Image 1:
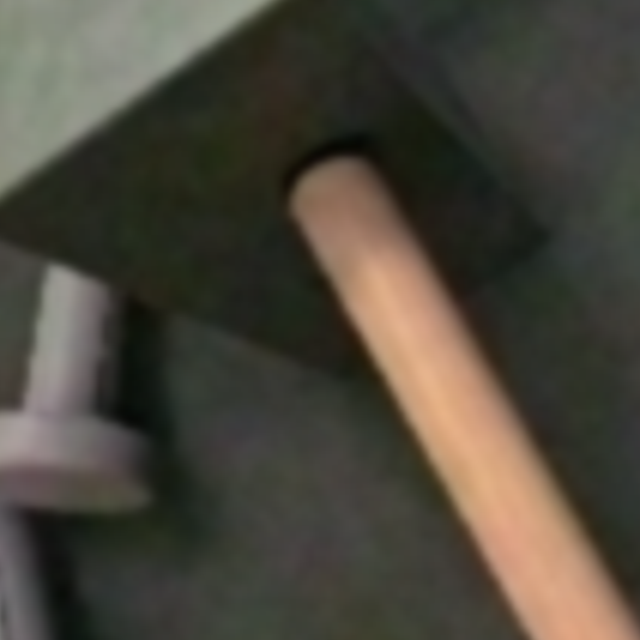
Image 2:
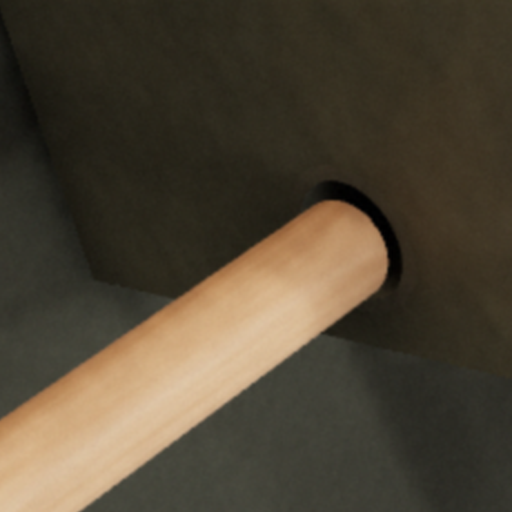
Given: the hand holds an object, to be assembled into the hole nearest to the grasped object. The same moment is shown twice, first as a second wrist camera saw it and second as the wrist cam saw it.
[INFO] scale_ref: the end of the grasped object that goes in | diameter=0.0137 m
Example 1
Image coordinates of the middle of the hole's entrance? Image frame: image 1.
(338, 173)
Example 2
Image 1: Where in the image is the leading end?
(331, 183)
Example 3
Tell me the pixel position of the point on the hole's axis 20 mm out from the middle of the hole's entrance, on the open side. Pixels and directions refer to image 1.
(407, 282)
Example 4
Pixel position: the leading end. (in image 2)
(351, 243)
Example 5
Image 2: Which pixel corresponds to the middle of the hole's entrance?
(350, 241)
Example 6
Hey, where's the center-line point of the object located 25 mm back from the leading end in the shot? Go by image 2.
(222, 336)
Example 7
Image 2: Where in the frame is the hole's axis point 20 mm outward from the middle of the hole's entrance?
(245, 316)
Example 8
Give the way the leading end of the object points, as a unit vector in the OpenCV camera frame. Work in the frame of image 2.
[0.71, -0.53, 0.47]
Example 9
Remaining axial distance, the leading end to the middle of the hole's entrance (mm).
2 mm
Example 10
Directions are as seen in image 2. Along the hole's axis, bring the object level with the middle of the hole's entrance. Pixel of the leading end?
(362, 236)
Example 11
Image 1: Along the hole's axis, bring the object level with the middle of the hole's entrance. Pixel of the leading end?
(324, 172)
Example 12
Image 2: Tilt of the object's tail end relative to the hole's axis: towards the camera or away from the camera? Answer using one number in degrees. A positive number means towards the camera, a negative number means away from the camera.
+3
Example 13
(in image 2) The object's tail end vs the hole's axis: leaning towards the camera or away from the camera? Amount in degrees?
3° towards
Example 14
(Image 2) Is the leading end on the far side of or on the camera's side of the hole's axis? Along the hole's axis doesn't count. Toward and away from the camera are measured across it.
camera's side
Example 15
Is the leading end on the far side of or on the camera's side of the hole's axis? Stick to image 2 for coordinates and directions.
camera's side
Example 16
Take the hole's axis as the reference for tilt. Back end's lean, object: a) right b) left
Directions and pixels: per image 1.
b
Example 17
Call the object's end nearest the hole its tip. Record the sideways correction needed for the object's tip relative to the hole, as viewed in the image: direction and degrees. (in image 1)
Left, 2°
